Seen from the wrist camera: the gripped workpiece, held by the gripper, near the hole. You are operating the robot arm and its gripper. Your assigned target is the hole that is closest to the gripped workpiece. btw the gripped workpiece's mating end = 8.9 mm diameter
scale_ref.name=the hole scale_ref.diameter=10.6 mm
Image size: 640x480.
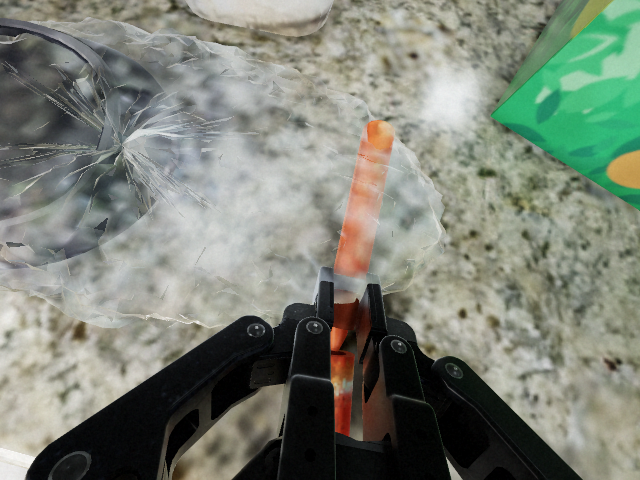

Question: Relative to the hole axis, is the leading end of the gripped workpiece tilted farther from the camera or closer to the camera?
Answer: Farther
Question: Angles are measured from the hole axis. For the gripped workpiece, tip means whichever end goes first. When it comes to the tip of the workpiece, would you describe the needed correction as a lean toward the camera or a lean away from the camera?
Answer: Toward
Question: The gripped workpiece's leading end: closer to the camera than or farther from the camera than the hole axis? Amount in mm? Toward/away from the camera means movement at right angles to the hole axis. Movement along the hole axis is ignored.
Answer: Can't tell exactly from this view: probably between 5.0 mm closer and 6.0 mm farther. A closer look or another angle would help.
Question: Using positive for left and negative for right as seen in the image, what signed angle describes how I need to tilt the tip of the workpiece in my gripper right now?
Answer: -8°
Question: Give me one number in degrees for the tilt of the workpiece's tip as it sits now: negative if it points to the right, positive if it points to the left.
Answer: +8°
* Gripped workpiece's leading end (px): [334, 349]
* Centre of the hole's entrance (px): [335, 352]
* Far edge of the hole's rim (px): [335, 350]
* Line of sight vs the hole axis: 80°
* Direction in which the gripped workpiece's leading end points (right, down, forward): [-0.21, 0.97, -0.11]
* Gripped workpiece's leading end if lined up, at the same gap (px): [335, 349]
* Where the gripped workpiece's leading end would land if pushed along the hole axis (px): [334, 353]
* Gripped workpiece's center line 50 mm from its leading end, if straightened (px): [341, 248]
